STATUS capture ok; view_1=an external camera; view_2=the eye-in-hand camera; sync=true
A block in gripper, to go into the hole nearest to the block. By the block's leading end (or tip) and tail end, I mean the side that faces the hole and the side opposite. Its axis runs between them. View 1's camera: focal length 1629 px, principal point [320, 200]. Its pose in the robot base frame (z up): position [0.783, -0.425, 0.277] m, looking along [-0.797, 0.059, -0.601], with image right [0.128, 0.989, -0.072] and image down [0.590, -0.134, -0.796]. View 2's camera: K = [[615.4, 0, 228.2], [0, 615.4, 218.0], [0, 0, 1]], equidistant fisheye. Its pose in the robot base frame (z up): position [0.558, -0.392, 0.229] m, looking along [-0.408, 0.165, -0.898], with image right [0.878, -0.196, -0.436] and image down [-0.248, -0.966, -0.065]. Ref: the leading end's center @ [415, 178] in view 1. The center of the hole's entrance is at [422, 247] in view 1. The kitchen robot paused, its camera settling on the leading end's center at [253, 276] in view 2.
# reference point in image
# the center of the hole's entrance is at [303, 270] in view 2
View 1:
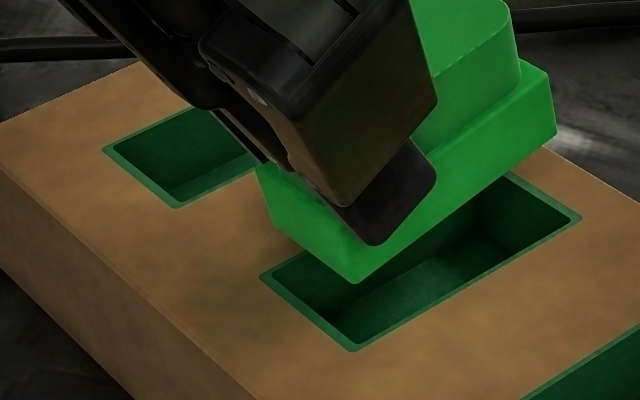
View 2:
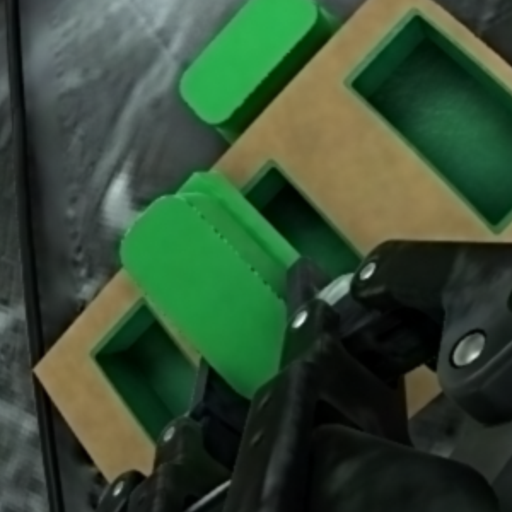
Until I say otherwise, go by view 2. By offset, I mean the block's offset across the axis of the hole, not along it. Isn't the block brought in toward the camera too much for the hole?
No

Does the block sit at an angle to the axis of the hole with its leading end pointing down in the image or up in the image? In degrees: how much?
Up, 9°

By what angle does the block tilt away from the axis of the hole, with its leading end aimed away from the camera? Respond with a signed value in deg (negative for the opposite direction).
+6

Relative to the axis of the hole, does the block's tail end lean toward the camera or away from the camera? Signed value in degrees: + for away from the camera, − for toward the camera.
-6
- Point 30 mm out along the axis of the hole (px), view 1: [417, 139]
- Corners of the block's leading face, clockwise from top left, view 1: [271, 223], [470, 80], [560, 132], [354, 287]
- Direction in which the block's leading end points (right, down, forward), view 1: [0.22, 0.71, 0.66]
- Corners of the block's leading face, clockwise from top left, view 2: [217, 169], [359, 316], [288, 380], [155, 238]
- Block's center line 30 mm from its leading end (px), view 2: [220, 295]
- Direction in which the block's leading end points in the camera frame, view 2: [0.33, -0.08, 0.94]
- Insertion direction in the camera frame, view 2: [0.44, 0.07, 0.90]
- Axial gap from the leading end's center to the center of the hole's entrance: 10.2 mm
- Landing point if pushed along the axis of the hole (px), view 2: [266, 275]
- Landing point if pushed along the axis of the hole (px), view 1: [417, 213]

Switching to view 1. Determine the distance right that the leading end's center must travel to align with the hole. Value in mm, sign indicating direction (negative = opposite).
+0.8

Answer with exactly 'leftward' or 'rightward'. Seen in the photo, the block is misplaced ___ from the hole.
leftward

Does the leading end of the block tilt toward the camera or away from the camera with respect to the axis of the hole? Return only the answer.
Away

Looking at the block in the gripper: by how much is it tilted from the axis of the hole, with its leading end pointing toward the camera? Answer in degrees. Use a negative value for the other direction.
-6
